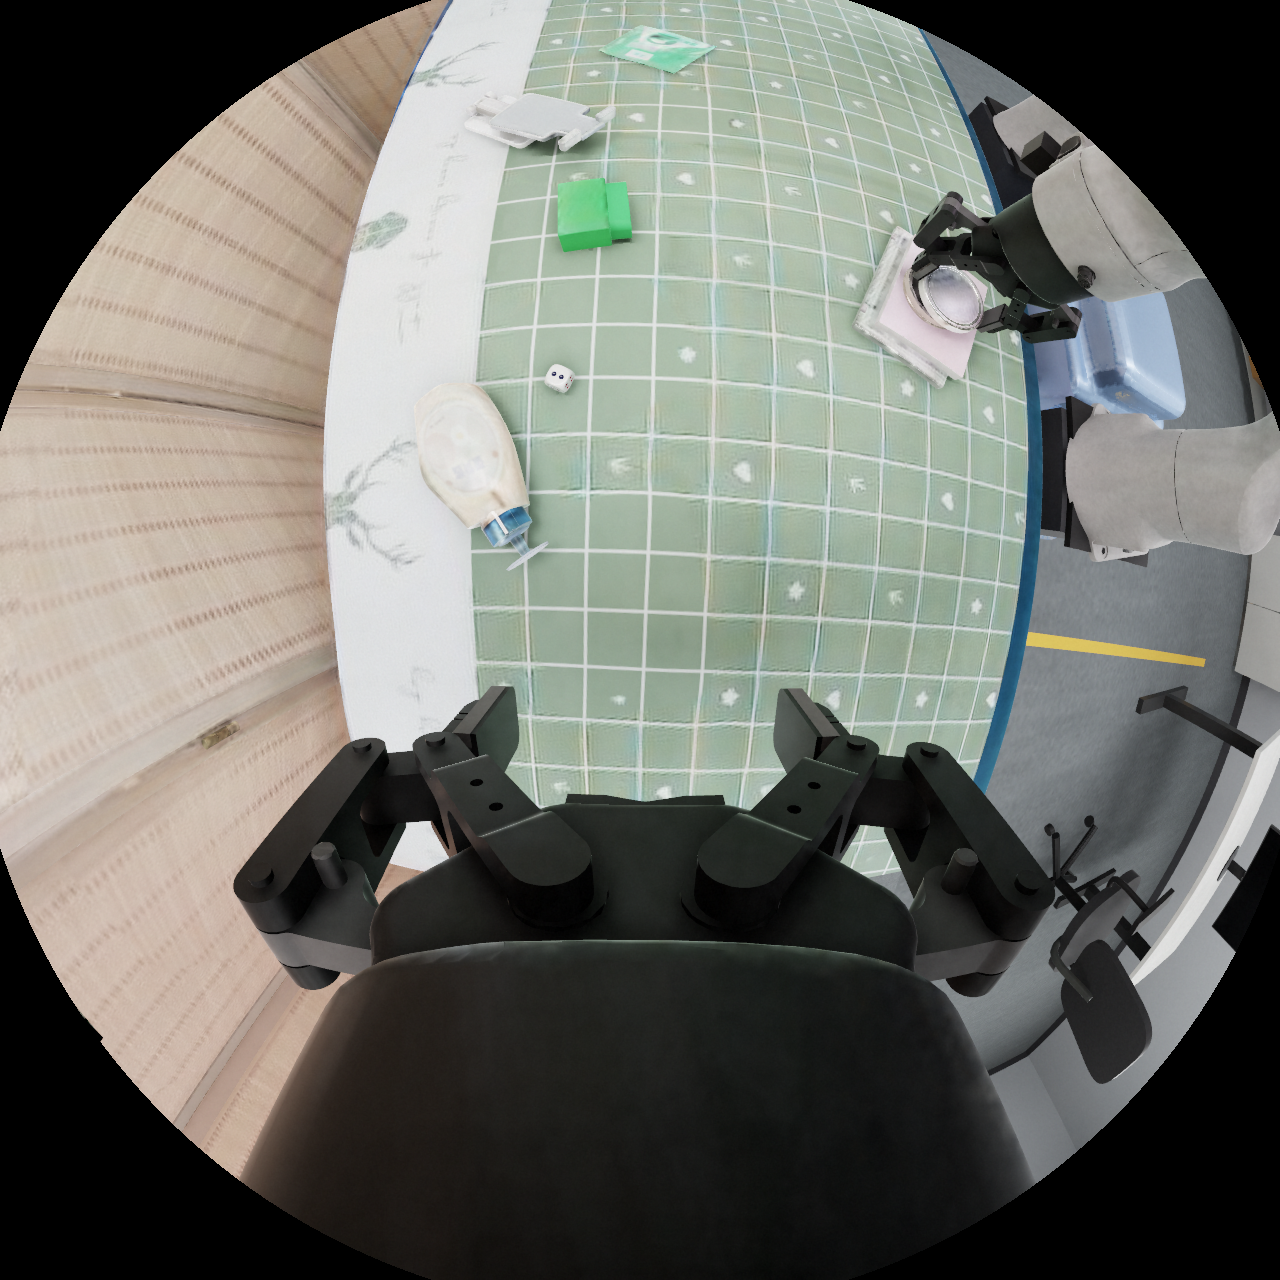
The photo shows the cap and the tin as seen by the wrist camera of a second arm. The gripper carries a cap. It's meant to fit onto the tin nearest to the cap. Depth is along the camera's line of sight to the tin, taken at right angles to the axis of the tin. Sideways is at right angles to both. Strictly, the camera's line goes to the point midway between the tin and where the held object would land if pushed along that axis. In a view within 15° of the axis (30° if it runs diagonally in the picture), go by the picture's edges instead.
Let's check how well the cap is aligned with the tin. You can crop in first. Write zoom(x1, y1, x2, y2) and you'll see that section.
zoom(860, 220, 990, 350)
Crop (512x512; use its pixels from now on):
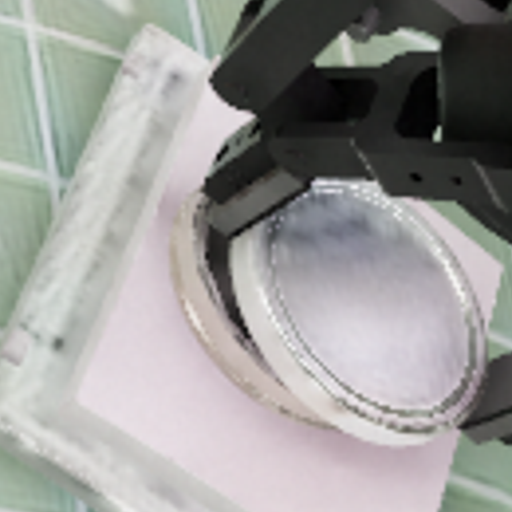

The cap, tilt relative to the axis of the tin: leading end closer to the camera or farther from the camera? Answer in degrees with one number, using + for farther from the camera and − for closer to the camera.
4

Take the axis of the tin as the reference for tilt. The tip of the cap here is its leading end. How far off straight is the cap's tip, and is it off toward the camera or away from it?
4°, away from the camera

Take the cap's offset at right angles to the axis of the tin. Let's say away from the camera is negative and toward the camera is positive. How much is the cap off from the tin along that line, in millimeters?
-4 mm

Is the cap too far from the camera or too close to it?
Too far from the camera, by 4 mm.

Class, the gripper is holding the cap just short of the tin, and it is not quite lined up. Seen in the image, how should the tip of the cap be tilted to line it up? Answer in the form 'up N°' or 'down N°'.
down 2°
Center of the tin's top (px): [311, 288]
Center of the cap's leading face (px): [354, 309]
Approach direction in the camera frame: [0.01, -0.27, 0.96]
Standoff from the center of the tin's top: 4 mm
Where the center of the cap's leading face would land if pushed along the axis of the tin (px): [344, 316]
